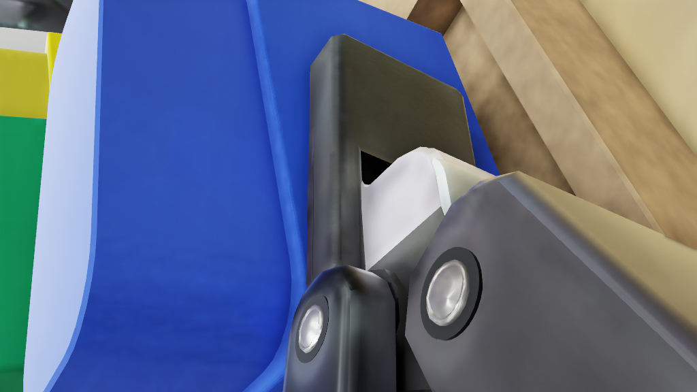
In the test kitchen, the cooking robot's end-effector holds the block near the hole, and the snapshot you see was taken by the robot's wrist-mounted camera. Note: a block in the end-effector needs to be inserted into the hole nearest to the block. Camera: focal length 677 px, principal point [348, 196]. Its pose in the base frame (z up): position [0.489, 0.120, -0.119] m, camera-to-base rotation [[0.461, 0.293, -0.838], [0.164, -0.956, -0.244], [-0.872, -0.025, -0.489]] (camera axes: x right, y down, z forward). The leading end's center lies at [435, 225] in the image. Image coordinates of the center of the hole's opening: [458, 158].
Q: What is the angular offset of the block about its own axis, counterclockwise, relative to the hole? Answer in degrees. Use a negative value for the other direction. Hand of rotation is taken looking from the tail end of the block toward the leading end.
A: -1
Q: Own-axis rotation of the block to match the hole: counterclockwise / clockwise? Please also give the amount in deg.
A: Counterclockwise, 1°
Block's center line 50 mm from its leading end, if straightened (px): [122, 223]
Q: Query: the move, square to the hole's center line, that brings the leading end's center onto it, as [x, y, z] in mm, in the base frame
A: [-5.6, 10.4, 0.0]
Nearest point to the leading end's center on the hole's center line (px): [428, 156]
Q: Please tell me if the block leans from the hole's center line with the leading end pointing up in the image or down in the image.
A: Down
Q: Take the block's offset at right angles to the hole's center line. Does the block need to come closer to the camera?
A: No.
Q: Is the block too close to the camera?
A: Yes.
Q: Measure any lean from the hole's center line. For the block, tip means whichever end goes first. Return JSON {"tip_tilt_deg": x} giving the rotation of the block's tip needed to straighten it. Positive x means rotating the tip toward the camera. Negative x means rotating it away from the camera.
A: {"tip_tilt_deg": 3}
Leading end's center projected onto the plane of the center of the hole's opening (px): [465, 225]
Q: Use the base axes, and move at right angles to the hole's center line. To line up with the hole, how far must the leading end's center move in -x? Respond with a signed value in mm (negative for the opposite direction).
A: 5.6
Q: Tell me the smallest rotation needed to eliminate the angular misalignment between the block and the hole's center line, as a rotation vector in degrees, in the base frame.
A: [9, 0, 0]
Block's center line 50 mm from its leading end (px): [132, 163]
